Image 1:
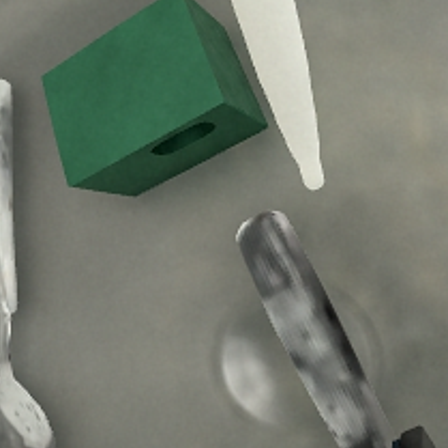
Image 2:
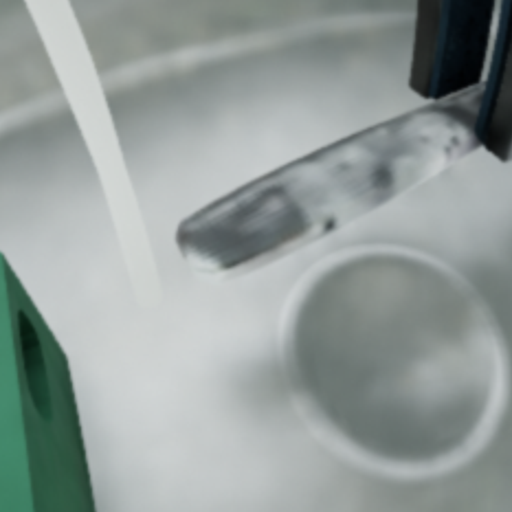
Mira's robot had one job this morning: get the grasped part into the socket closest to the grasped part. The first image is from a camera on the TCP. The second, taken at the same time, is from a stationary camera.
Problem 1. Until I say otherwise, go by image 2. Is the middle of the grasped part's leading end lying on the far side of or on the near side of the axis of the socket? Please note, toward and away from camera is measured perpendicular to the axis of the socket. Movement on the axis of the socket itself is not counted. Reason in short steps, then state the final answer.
Image 2: leading end at [185, 257], socket at [35, 365]
Image 1: leading end at [256, 217], socket at [183, 139]
Let g be the gap along the axis, d the offset away from image 2's camera, and s the offset downward in image 2
s ≈ -9.0 mm
In image 2 it looks 31.5 mm out along the axis: 0.97 g + 0.23 d + 0.01 s = 31.5
In image 1 it looks 11.0 mm across the axis (right is positive): 0.88 d - 0.48 s = 11.0
Solving: g = 30.8 mm, d = 7.6 mm
Answer: Far side

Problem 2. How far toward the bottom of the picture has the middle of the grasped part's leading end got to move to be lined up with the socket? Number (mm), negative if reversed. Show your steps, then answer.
Leading end at [185, 257], socket at [35, 365]
Gap along the axis ≈ 30.7 mm
Pushed straight in, it lands at [27, 313]
Its miss has a component of 50.9 px toward the top of the picture
Scale that way ≈ 5.64 px/mm
Offset = 50.9 / 5.64 = 9.0 mm
Answer: 9.0

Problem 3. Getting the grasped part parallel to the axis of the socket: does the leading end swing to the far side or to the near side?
Near side

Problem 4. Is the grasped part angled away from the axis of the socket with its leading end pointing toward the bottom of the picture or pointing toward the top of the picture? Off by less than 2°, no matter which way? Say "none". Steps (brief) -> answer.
Leading end at [185, 257]
50 mm back along its center line: [395, 154]
If it were straight, that would be at [405, 184]
The difference has a component of 30.8 px toward the top of the picture
At about 5.23 px/mm, that's 30.8 / 5.23 = 5.9 mm
Its tail end leans asin(5.9 / 50) = 7° that way, so its leading end points toward the bottom of the picture
Answer: Down

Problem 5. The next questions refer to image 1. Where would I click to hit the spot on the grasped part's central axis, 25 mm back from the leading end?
[294, 299]

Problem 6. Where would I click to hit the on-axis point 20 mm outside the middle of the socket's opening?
[206, 200]

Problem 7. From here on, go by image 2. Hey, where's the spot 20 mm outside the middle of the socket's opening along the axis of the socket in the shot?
[148, 327]

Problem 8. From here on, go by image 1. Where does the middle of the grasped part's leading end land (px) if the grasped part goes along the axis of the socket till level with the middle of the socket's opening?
[217, 121]
